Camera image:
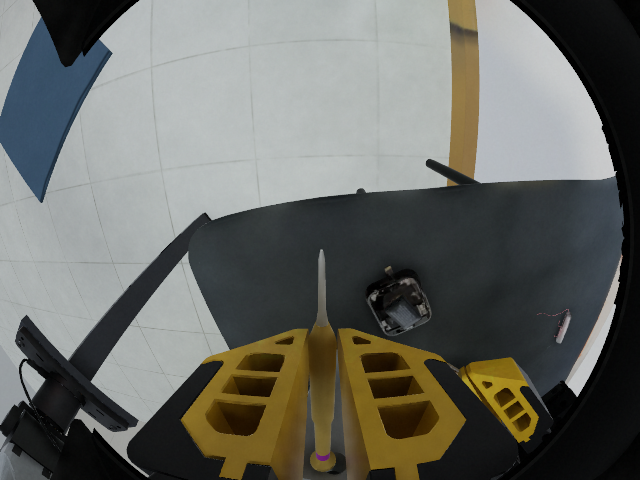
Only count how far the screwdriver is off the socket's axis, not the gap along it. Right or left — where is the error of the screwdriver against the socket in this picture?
Left
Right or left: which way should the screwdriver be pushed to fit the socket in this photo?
It should be pushed to the right.
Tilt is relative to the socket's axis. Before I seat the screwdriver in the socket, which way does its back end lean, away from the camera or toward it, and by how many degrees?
Away from the camera, by 4 degrees.
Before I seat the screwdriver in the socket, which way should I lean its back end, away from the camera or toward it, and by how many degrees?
Toward the camera, by 4 degrees.
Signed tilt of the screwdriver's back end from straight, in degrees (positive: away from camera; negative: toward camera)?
+4°
